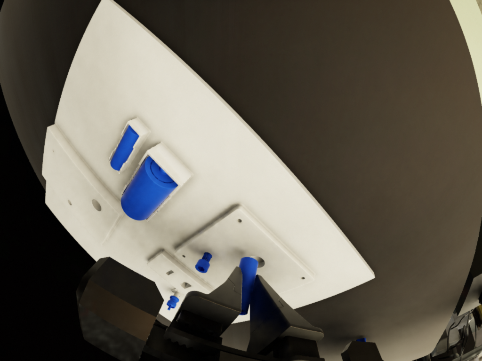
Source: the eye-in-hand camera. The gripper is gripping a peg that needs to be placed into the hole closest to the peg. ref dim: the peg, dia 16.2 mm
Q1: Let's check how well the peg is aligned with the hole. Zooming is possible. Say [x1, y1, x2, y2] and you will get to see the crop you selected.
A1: [210, 190, 310, 290]
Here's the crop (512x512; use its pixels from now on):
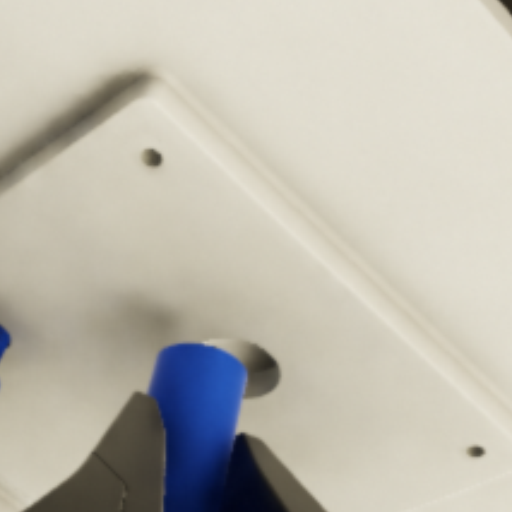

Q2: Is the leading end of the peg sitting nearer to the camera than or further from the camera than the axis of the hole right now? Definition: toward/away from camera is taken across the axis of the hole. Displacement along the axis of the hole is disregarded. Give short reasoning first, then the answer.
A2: Leading end at [201, 367], hole at [234, 369]
Gap along the axis ≈ 11.5 mm
Pushed straight in, it lands at [215, 320]
Its miss has a component of 42.5 px nearer to the camera
Scale that way ≈ 3.51 px/mm
Offset = 42.5 / 3.51 = 12.1 mm
=> nearer

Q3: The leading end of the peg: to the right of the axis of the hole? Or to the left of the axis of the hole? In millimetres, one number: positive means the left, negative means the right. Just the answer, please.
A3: 5.9

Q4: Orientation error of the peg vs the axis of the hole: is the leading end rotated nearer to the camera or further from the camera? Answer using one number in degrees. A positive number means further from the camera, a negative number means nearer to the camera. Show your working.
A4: Leading end at [201, 367]
20 mm back along its center line: [177, 465]
If it were straight, that would be at [174, 455]
The difference has a component of 9.6 px further from the camera
At about 3.42 px/mm, that's 9.6 / 3.42 = 2.8 mm
Its rear end leans asin(2.8 / 20) = 8° that way, so its leading end points nearer to the camera
=> -8
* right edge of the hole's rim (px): [278, 381]
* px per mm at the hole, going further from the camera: 3.4
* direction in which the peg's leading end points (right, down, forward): [0.22, -0.58, 0.78]
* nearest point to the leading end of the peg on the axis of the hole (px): [221, 415]
